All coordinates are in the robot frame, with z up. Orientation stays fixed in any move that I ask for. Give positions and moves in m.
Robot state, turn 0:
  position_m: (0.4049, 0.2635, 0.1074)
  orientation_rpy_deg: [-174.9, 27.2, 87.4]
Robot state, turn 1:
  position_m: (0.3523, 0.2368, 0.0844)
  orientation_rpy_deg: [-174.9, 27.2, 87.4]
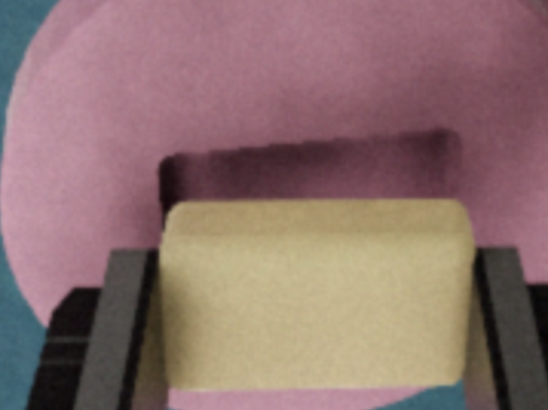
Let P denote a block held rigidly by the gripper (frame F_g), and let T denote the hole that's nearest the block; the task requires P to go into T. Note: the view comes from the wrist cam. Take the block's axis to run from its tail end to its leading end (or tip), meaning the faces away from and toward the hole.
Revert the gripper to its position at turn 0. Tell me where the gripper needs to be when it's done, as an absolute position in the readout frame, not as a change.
(0.4049, 0.2635, 0.1074)

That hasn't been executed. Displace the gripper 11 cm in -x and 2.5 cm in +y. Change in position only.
(-0.1100, 0.0250, 0.0000)
